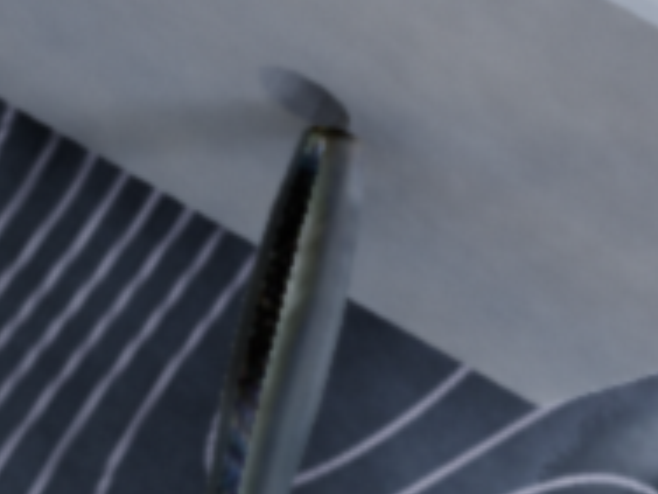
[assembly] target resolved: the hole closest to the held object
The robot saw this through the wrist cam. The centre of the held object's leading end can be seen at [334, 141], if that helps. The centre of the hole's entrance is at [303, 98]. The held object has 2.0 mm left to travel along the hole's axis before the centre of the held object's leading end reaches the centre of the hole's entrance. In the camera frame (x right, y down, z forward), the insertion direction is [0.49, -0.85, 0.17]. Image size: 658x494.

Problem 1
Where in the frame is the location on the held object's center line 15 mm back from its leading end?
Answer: [283, 334]
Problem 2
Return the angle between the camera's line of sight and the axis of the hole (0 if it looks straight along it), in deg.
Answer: 69
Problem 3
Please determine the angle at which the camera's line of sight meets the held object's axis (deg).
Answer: 68
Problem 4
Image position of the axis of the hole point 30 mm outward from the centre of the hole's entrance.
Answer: [95, 451]
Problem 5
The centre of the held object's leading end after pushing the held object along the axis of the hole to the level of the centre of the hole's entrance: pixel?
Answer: [347, 118]
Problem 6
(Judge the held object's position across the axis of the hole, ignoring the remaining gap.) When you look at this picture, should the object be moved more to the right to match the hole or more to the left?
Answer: left
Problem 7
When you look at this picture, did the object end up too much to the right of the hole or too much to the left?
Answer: right
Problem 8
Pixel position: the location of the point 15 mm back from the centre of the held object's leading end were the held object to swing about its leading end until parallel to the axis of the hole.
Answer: [232, 315]
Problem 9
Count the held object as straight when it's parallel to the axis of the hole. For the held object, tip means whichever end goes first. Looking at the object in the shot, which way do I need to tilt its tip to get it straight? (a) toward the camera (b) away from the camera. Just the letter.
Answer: a
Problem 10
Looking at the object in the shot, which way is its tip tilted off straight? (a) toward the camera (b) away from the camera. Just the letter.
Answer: b
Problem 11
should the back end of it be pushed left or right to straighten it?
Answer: left
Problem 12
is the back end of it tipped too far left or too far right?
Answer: right
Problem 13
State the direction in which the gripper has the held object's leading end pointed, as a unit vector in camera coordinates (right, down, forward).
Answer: [0.25, -0.94, 0.22]
